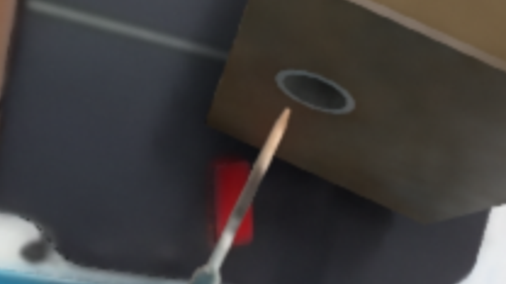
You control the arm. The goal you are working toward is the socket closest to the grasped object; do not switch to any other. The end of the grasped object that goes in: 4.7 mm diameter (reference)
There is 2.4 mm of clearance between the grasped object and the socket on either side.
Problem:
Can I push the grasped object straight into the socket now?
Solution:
No. Tilt the grasped object's rear end 4.3° closer to the camera, pivoting on its leading end. Shift the grasped object 2.3 mm right and 4.0 mm farther from the camera. Then slide it straight in.
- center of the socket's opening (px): (314, 92)
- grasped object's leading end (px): (288, 108)
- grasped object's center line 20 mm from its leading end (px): (224, 244)
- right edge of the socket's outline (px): (346, 105)
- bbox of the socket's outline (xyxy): [283, 74, 346, 109]
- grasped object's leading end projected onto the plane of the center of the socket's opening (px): (303, 75)
